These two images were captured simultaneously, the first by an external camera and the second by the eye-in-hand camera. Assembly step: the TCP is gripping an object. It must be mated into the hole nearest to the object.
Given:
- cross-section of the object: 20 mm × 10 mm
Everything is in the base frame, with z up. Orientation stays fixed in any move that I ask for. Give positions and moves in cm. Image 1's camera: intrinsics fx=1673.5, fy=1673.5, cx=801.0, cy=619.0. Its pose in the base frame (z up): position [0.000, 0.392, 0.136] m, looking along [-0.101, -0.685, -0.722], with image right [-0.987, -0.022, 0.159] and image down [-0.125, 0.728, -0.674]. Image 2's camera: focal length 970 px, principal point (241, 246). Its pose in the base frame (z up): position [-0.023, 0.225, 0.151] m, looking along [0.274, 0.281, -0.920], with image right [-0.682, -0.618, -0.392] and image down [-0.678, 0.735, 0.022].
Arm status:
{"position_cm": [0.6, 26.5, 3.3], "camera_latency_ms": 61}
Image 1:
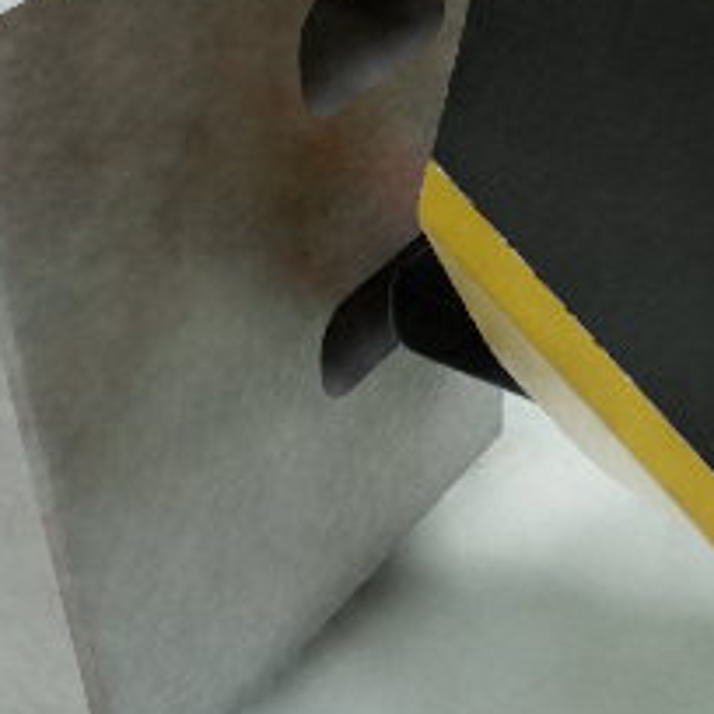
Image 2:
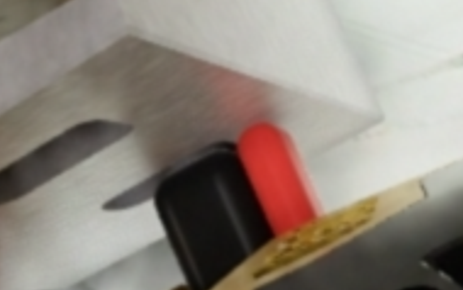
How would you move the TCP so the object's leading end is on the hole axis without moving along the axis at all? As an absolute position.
[0.9, 27.2, 3.2]
